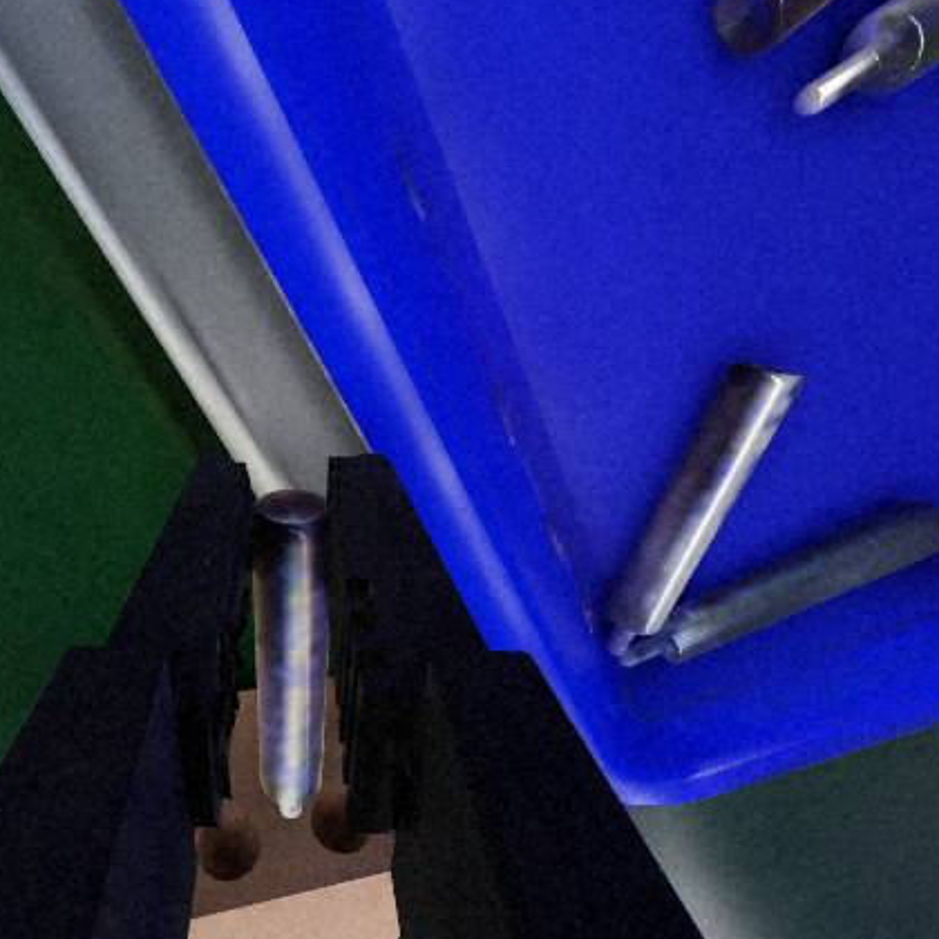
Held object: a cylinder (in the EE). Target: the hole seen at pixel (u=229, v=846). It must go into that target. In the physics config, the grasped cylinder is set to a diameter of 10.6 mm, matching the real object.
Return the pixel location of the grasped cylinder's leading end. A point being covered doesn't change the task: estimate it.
[290, 811]

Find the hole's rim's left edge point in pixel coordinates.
[196, 848]

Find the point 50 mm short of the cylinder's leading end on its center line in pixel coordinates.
[292, 600]

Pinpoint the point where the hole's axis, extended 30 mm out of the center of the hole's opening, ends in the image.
[222, 747]

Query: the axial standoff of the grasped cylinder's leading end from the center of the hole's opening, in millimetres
14.2 mm

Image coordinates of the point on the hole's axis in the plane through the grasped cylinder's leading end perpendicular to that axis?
[226, 803]

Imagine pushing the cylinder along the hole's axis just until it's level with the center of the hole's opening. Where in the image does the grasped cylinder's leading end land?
[289, 854]

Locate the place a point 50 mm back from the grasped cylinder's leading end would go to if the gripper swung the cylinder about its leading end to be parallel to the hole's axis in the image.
[297, 597]

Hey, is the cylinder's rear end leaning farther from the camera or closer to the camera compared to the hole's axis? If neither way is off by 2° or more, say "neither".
neither

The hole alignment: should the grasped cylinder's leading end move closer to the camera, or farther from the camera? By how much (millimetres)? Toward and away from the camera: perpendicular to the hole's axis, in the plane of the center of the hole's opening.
farther, 2.3 mm

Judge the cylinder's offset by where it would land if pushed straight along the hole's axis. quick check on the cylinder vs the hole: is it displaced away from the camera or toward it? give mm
toward the camera, 2.3 mm

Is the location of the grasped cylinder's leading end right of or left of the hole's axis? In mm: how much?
right, 12.0 mm

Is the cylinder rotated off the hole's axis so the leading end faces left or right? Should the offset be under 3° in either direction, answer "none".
none
